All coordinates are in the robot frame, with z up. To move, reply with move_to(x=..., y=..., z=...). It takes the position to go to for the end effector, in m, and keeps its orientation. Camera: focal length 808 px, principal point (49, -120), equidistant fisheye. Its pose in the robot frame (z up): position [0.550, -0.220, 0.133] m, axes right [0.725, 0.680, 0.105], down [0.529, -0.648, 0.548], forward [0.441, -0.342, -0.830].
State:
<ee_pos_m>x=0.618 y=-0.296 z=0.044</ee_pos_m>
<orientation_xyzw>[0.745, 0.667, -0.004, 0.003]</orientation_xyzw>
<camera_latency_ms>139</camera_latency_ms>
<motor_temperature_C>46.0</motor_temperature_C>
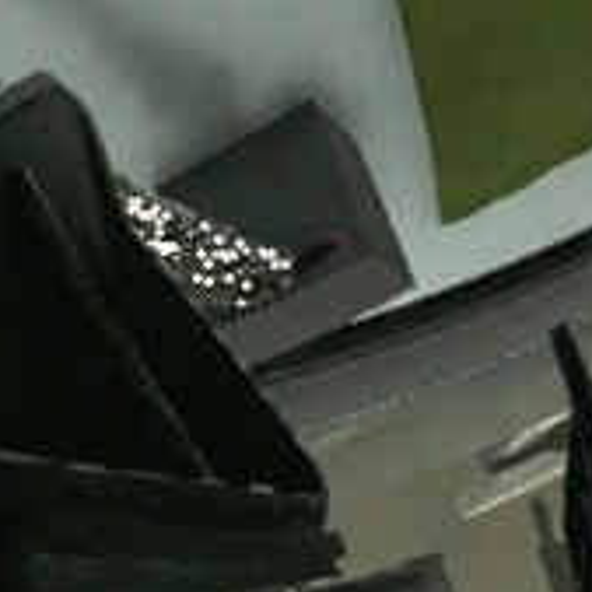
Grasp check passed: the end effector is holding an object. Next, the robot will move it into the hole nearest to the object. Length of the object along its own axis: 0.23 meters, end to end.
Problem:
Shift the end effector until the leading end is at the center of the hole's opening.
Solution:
move_to(x=0.619, y=-0.290, z=0.040)
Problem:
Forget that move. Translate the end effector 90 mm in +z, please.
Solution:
move_to(x=0.618, y=-0.296, z=0.134)
